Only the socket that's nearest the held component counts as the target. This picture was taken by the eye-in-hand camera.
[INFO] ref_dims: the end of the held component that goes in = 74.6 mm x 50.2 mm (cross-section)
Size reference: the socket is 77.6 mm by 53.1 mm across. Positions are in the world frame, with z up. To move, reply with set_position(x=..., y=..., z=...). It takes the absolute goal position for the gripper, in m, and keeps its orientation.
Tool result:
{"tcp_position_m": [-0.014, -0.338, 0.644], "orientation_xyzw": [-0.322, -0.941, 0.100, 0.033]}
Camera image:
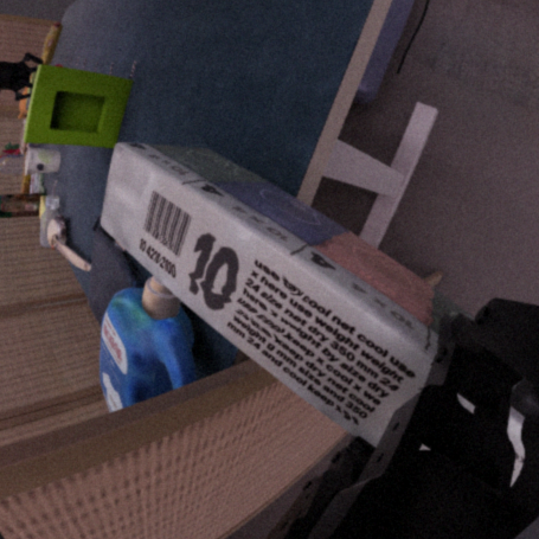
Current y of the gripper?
-0.338
